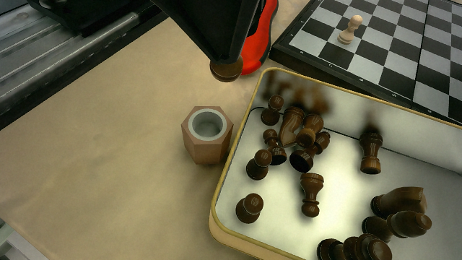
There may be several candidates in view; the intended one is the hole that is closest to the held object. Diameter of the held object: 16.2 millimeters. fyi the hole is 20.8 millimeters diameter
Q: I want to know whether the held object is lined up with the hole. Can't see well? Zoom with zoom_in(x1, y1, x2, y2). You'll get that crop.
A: zoom_in(160, 20, 290, 150)
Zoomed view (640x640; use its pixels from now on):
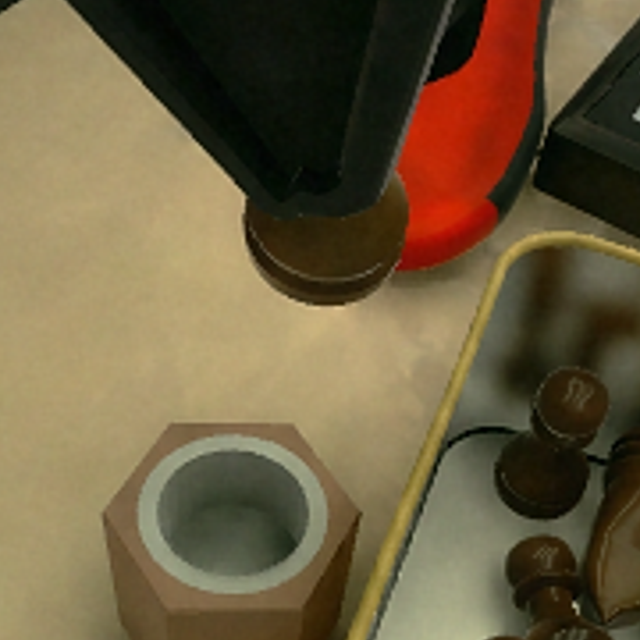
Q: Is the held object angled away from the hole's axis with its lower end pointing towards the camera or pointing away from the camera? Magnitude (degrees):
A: away, 12°
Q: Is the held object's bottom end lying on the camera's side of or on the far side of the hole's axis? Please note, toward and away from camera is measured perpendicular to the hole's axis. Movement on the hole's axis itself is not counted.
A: far side
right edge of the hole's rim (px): x=309, y=516
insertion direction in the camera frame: [-0.11, 0.52, 0.85]
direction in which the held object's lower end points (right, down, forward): [-0.11, 0.33, 0.94]
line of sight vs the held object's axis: 35°
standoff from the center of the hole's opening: 46.7 mm
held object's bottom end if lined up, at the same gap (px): x=239, y=255
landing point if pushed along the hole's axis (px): x=294, y=499
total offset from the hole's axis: 8.6 mm
